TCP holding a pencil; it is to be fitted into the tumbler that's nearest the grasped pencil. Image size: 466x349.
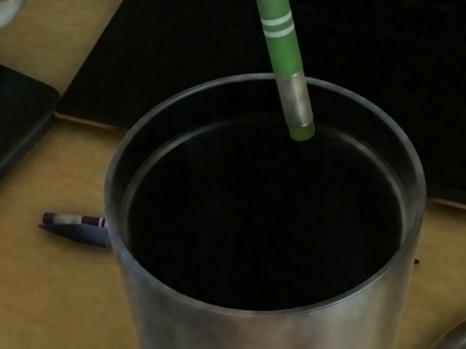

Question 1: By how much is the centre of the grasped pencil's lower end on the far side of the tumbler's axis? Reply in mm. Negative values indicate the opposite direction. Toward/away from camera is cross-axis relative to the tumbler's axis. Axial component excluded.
9.4
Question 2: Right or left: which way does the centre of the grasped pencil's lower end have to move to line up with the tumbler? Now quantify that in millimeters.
left, 10.2 mm
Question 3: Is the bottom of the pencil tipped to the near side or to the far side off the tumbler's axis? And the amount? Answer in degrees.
near side, 12°
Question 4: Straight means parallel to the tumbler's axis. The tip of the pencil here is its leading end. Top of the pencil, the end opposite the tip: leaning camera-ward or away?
Away
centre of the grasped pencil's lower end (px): (303, 136)
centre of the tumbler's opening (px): (261, 181)
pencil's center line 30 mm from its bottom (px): (279, 29)
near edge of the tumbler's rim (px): (258, 310)
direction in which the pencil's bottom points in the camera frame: [0.28, 0.75, 0.60]
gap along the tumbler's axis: 6.3 mm
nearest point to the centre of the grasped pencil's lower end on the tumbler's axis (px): (261, 164)
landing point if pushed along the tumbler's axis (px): (302, 153)
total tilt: 17°
